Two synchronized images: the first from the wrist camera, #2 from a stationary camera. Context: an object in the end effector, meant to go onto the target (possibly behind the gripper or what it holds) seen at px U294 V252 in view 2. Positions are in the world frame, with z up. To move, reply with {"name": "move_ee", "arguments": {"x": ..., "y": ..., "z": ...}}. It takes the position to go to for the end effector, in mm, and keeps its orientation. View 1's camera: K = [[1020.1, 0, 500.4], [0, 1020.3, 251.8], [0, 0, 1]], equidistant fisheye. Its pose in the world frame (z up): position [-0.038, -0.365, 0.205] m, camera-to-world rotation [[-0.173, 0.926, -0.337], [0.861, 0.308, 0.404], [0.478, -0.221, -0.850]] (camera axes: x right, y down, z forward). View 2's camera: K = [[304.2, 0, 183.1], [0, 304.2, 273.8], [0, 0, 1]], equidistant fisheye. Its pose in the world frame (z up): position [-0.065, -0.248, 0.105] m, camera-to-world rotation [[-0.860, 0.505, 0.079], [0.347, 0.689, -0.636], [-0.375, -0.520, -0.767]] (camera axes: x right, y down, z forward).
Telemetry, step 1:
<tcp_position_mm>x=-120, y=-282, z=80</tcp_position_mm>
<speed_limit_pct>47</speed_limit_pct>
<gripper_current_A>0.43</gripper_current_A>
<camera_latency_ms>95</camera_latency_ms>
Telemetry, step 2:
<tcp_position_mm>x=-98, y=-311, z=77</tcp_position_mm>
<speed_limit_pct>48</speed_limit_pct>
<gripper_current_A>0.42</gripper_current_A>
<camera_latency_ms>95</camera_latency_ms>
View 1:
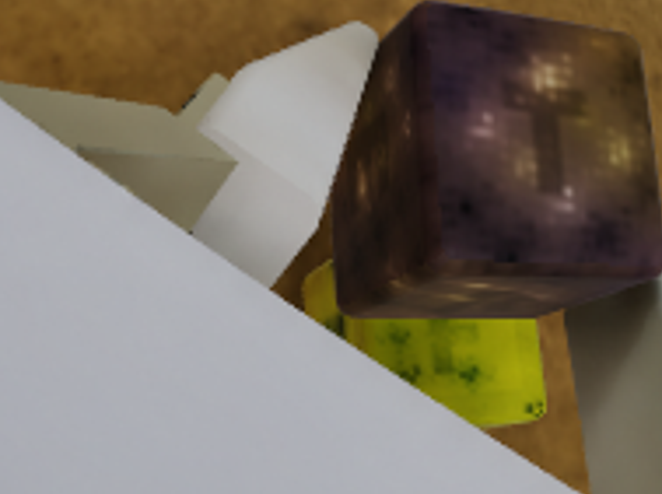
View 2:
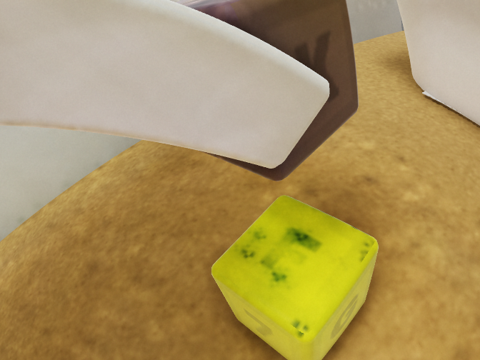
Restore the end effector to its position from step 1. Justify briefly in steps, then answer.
Now at x=-98, y=-311, z=77
Move by x=-22, y=29, z=3
x: -98 - 22 = -120
y: -311 + 29 = -282
z: 77 + 3 = 80
Answer: {"name": "move_ee", "arguments": {"x": -120, "y": -282, "z": 80}}
